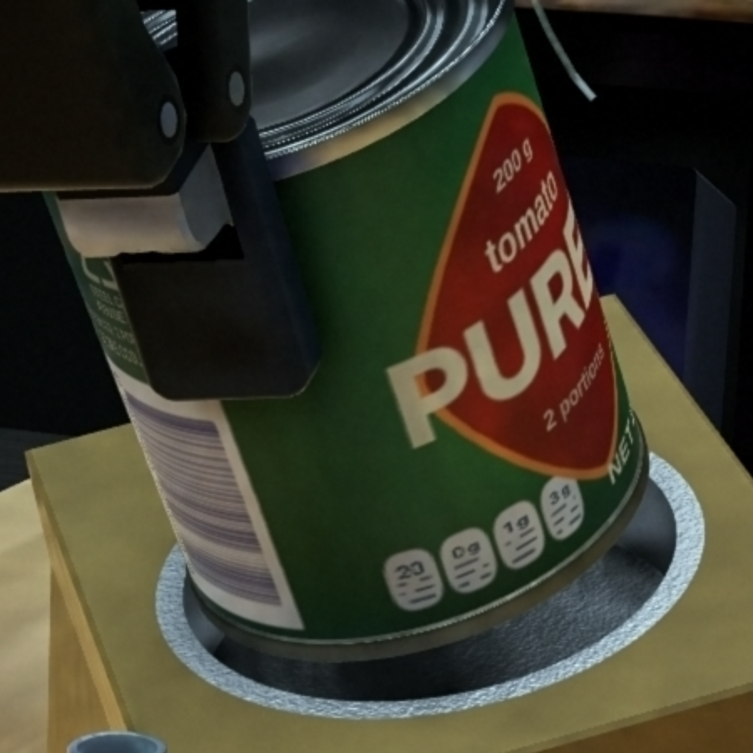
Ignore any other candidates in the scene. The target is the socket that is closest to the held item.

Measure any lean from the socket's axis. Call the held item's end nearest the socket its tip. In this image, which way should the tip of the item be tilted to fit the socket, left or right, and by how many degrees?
Left, 7 degrees
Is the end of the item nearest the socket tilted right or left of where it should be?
right
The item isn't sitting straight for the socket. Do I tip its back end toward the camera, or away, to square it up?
Away
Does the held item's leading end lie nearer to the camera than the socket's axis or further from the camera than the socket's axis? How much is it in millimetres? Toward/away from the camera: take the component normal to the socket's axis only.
4.4 mm further
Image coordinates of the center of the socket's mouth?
[427, 557]
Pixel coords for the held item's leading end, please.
[417, 513]
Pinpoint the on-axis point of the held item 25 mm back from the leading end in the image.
[367, 366]
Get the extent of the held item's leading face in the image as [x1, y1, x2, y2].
[191, 377, 650, 663]
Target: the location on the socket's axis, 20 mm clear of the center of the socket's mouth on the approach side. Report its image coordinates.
[406, 434]
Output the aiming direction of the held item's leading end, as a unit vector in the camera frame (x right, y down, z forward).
[0.29, 0.80, 0.52]
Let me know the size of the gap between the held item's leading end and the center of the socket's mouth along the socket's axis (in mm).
4.6
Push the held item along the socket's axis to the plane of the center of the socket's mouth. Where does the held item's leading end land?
[422, 541]
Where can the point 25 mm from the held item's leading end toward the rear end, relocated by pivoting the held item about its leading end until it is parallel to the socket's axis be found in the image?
[390, 357]
